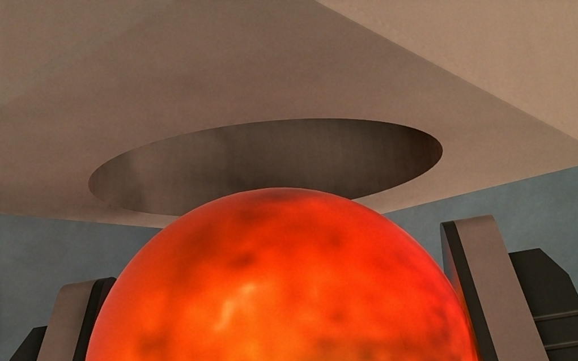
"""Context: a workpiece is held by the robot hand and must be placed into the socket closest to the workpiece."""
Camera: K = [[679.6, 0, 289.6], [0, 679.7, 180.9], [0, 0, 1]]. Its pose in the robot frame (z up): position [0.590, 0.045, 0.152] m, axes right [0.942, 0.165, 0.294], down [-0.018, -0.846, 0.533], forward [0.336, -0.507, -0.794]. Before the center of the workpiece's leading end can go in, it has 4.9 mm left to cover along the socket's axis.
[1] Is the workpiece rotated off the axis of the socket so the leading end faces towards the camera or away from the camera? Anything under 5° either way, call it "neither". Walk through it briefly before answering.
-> If it were straight, the workpiece would be seen about 76° from end-on
It's seen about 89° from end-on
Its rear end leans 89 - 76 = 13° away from the camera, so its leading end points towards the camera
Answer: towards
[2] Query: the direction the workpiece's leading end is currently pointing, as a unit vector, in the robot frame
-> [-0.12, 0.80, -0.59]
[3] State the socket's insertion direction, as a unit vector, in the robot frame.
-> [0.00, 0.67, -0.74]
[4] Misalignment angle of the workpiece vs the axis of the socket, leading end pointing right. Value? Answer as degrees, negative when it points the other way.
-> -3
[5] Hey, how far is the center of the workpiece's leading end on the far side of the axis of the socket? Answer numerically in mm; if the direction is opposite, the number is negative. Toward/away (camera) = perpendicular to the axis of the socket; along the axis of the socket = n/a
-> -13.9
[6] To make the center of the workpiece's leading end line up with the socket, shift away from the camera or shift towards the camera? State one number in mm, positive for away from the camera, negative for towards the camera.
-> +13.9
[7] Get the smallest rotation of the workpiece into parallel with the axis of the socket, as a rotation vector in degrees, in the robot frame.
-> [-11, -5, -5]
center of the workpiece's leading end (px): [253, 190]
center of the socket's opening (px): [268, 178]
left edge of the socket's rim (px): [94, 195]
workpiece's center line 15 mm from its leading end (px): [271, 308]
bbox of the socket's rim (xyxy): [87, 118, 443, 216]
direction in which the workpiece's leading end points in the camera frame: [-0.15, -0.99, 0.02]
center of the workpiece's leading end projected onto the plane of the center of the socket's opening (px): [250, 153]
